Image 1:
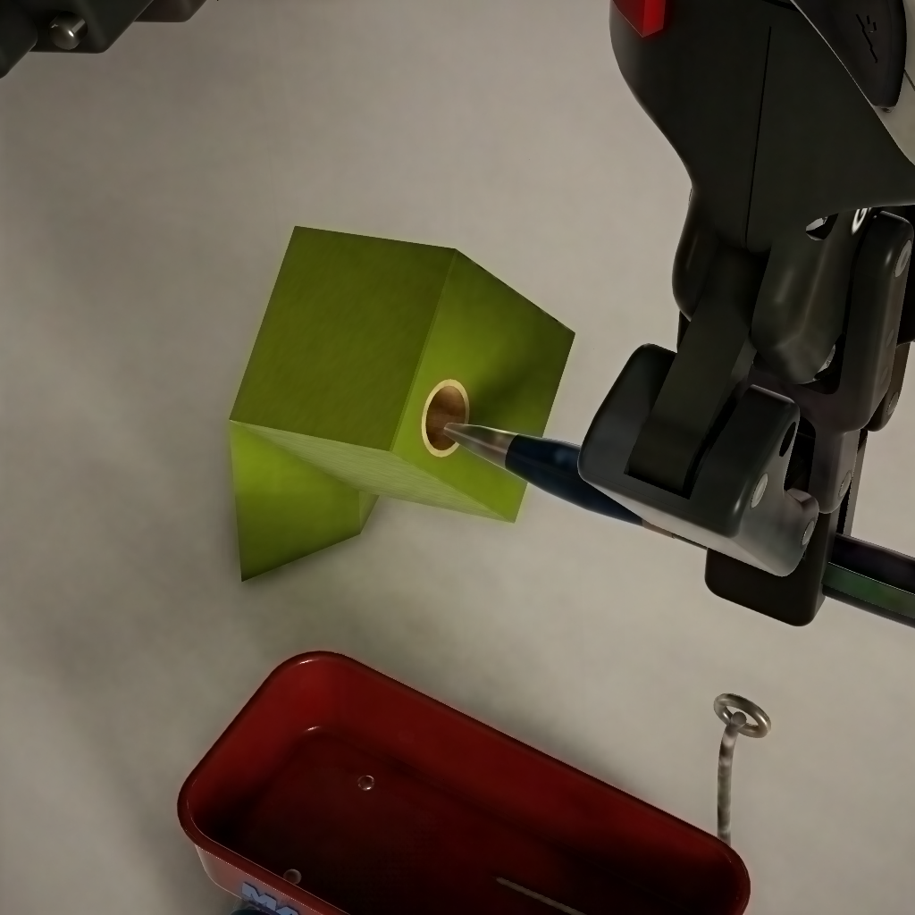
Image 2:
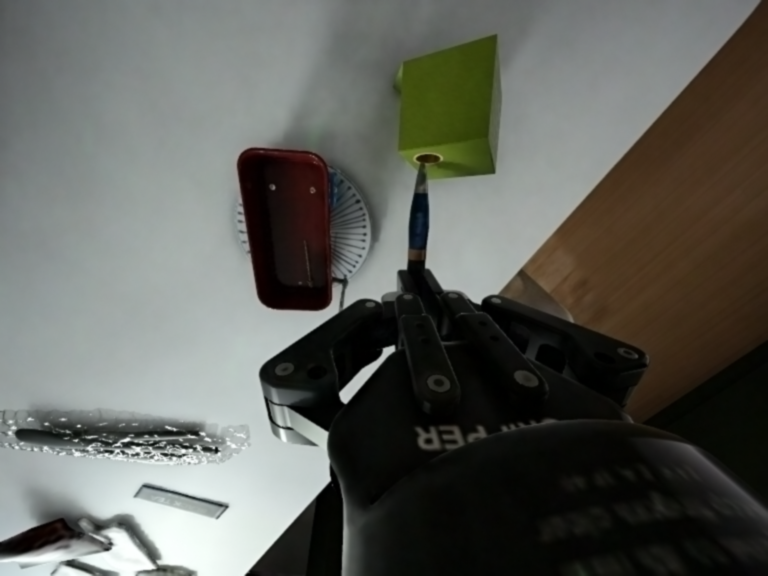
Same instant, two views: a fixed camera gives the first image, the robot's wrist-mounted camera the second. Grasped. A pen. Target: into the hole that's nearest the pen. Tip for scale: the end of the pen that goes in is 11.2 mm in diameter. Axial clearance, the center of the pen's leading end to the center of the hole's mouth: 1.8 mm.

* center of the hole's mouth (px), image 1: [445, 418]
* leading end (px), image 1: [446, 428]
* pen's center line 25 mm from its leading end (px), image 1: [560, 468]
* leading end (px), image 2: [422, 162]
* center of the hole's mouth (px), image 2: [428, 158]
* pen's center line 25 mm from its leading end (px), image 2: [419, 212]
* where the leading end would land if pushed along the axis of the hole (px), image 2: [423, 158]
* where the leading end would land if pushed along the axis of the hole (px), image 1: [438, 427]

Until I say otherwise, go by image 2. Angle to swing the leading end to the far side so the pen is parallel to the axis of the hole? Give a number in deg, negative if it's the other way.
+15.4

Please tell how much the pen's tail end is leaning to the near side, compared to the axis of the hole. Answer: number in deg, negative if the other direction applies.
-15.4

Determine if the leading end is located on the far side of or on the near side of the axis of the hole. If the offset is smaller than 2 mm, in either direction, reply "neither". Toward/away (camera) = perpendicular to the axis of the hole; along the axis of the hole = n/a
neither
